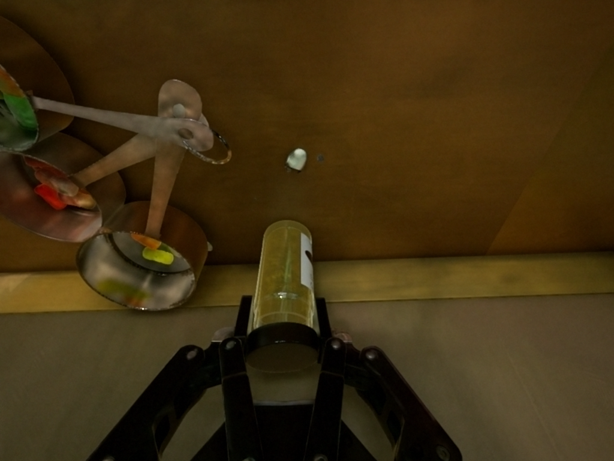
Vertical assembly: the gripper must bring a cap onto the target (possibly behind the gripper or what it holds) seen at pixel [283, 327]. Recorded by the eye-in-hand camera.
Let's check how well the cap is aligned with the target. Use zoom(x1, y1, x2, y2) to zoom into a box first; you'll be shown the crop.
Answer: zoom(200, 260, 330, 390)
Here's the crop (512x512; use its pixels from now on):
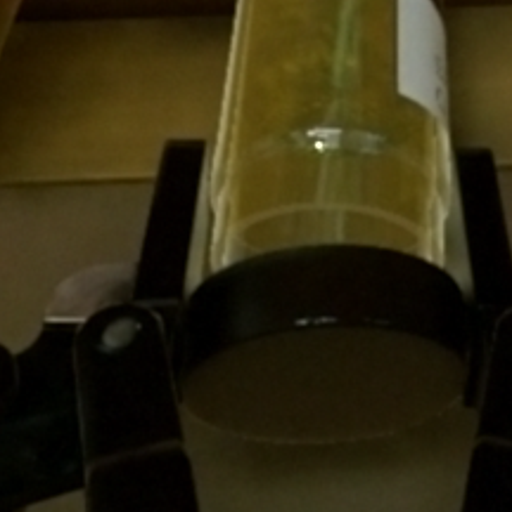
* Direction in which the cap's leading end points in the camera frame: [-0.08, -0.68, 0.73]
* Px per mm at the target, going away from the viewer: 3.1
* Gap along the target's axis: 9.2 mm
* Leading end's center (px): (325, 312)
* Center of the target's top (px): (327, 265)
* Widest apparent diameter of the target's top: 234 px
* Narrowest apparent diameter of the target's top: 118 px
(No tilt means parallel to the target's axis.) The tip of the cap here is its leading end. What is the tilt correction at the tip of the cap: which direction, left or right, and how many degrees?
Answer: Right, 4°
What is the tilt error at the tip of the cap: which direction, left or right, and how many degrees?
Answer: Left, 4°
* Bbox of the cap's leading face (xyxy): [183, 242, 464, 370]
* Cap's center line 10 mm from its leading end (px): (326, 376)
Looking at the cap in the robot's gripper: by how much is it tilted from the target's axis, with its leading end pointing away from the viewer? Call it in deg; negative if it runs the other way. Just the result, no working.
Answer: -1
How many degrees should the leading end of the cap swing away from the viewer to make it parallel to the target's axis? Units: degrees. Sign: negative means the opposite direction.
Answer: 1
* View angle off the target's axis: 61°
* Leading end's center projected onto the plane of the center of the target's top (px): (328, 258)
